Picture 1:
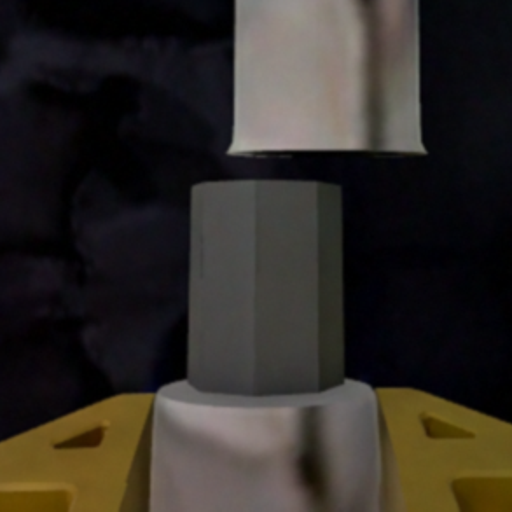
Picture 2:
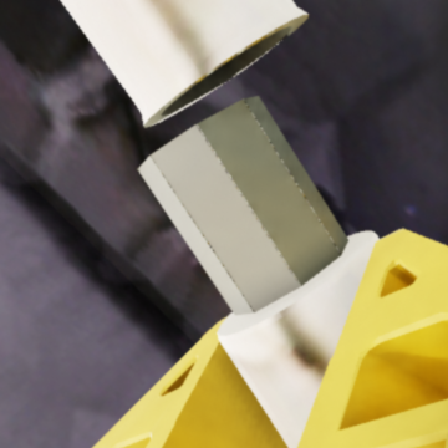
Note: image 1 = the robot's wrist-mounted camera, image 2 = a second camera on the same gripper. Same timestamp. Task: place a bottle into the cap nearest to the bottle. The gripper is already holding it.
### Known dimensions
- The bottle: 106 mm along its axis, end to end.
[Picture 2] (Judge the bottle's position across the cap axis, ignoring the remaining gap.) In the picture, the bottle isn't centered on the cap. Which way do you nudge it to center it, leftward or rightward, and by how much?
Rightward, 7 mm

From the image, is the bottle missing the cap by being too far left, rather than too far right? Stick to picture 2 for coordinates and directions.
Yes

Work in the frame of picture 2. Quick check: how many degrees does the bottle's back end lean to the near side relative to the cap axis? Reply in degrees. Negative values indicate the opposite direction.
4

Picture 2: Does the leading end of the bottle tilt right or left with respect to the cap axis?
right

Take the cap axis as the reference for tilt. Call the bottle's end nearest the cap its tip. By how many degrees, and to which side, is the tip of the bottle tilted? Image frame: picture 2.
2° to the right

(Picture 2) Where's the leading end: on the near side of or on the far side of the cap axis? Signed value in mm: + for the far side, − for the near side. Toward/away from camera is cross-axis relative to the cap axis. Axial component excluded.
3

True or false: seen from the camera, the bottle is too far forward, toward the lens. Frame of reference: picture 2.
False

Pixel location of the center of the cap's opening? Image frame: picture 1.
(326, 154)

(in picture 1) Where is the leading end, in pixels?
(265, 185)

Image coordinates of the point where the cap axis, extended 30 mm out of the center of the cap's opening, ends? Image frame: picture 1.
(327, 416)

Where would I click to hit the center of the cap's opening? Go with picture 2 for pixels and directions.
(227, 71)

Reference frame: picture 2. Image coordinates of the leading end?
(198, 131)

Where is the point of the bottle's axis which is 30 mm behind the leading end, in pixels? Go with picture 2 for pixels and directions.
(326, 329)

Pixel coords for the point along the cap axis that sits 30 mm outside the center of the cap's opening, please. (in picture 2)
(364, 271)

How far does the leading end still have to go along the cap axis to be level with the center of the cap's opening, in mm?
4 mm

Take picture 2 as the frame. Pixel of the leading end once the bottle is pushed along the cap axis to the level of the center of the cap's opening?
(180, 105)

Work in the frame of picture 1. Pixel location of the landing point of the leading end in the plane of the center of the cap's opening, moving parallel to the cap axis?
(265, 153)
